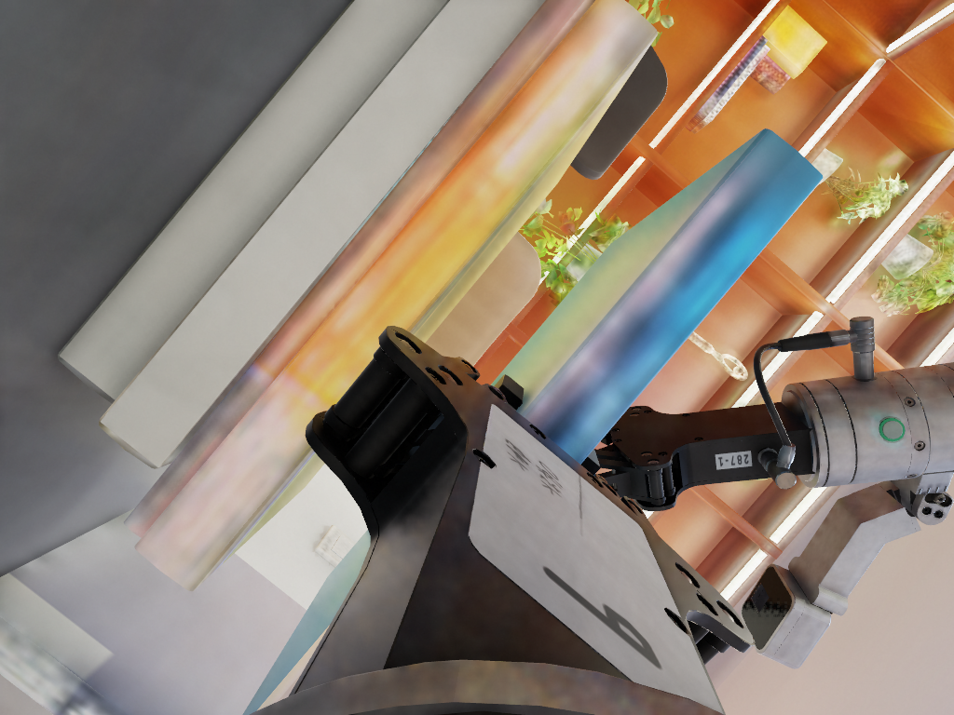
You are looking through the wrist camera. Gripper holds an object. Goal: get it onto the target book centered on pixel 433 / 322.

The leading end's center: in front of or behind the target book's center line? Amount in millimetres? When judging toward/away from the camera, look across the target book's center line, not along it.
Unclear from this view: somewhere between 29.0 mm in front and 4.0 mm in front. A closer look or another angle would help.
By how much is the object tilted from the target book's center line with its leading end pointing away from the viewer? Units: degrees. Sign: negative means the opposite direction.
1
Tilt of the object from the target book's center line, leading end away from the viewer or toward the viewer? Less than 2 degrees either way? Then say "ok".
ok
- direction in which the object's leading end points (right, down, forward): [-0.76, -0.65, -0.02]
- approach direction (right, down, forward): [-0.77, -0.64, -0.04]
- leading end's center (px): (470,430)
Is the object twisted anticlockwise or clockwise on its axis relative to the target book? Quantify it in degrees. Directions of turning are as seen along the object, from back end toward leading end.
3 degrees anticlockwise
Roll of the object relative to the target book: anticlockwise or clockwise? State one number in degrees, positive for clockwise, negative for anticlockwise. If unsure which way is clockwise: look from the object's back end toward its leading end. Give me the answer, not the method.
-3
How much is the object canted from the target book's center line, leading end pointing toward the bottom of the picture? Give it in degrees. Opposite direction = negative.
-1
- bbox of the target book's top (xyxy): [190, 30, 660, 594]
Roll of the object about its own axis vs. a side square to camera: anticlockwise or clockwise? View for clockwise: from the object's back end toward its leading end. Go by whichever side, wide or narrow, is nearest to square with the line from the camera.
anticlockwise
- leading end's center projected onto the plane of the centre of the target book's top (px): (394,367)
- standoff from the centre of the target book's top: 38.4 mm
